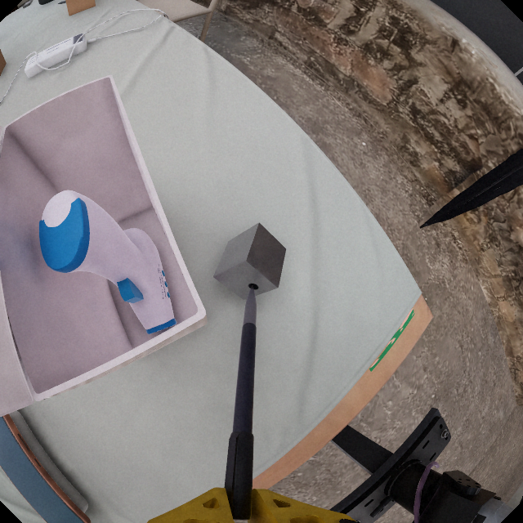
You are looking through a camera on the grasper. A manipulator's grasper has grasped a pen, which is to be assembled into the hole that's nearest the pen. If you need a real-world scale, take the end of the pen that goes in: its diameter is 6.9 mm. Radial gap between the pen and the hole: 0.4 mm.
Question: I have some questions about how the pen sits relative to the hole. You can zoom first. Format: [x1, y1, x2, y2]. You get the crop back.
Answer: [210, 240, 310, 340]
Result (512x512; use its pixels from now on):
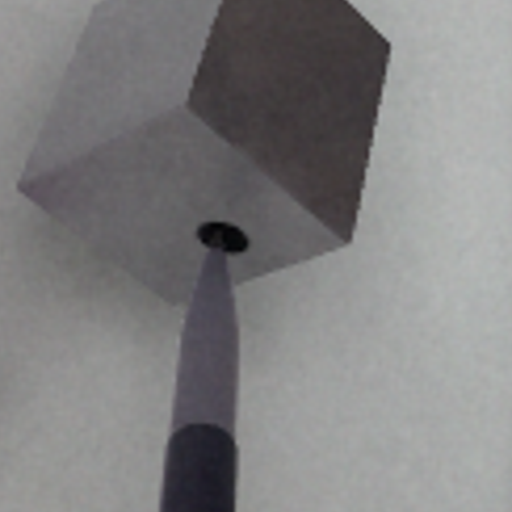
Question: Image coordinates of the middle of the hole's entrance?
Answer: (222, 238)
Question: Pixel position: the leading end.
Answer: (217, 234)
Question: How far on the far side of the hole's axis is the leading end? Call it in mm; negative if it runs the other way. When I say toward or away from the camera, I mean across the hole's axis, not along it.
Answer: -4.9
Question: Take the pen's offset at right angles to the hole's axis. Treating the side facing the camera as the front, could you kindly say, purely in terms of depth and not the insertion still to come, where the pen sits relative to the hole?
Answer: In front of it
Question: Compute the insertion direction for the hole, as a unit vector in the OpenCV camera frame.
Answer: [0.21, -0.73, 0.65]
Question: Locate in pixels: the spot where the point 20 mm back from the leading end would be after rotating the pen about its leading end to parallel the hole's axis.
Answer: (183, 351)
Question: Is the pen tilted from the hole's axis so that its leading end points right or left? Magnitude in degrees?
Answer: 7° left
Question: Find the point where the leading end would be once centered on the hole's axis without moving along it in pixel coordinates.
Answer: (218, 254)
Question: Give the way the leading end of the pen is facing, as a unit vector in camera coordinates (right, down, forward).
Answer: [0.02, -0.53, 0.85]
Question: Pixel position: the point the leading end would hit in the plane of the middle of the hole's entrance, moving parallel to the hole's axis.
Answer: (221, 218)
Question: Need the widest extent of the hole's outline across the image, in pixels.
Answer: 52
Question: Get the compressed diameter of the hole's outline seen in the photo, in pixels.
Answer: 29
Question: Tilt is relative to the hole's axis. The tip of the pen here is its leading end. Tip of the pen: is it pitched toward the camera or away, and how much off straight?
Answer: Away, 18°
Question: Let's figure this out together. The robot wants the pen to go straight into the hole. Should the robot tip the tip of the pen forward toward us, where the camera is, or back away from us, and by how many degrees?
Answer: Forward toward us, 18 degrees.
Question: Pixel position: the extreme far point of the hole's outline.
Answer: (218, 251)
